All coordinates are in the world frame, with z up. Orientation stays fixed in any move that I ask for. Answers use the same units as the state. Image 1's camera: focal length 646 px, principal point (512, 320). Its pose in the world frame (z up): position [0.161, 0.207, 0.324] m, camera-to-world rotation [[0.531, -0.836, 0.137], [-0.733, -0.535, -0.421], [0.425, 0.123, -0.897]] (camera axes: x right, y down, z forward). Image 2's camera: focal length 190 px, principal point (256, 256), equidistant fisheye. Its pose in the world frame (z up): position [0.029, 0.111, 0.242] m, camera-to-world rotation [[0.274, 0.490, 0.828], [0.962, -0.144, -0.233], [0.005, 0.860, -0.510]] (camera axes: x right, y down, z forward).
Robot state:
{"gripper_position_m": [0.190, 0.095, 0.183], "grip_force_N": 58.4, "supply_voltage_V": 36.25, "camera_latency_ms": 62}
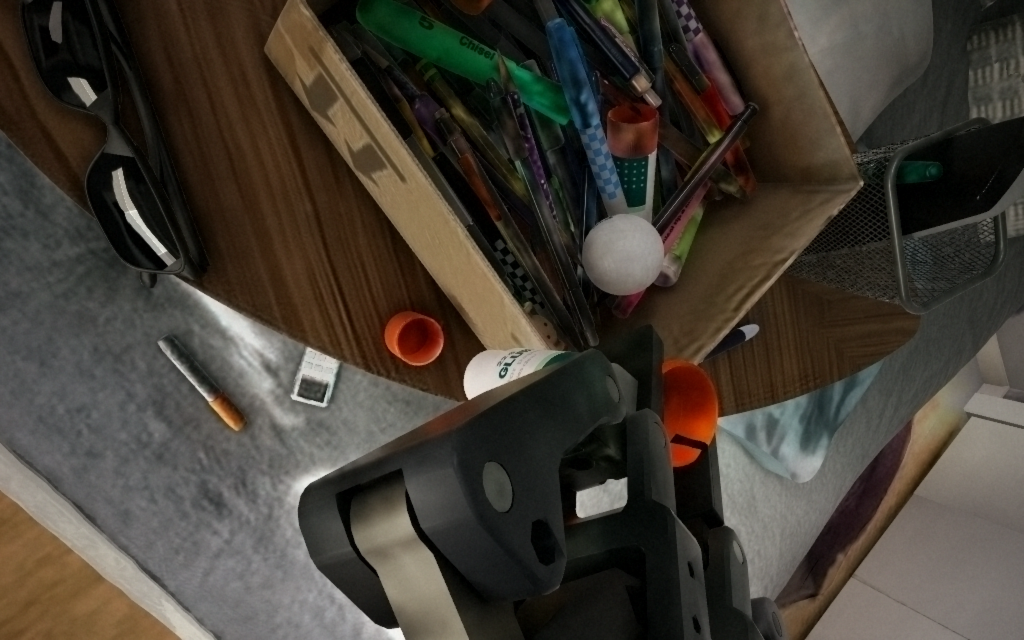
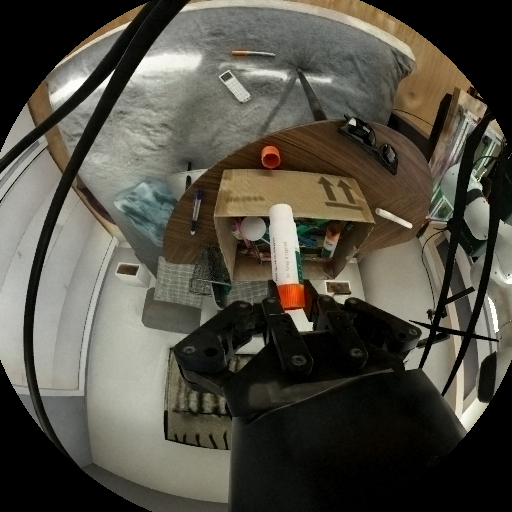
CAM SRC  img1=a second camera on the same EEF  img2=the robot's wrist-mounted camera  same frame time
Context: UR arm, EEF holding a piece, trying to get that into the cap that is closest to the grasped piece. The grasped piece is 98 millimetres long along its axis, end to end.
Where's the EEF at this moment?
[0.190, 0.095, 0.183]

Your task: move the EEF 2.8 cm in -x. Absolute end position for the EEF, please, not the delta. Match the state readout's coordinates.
[0.162, 0.095, 0.183]

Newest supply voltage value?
36.25 V
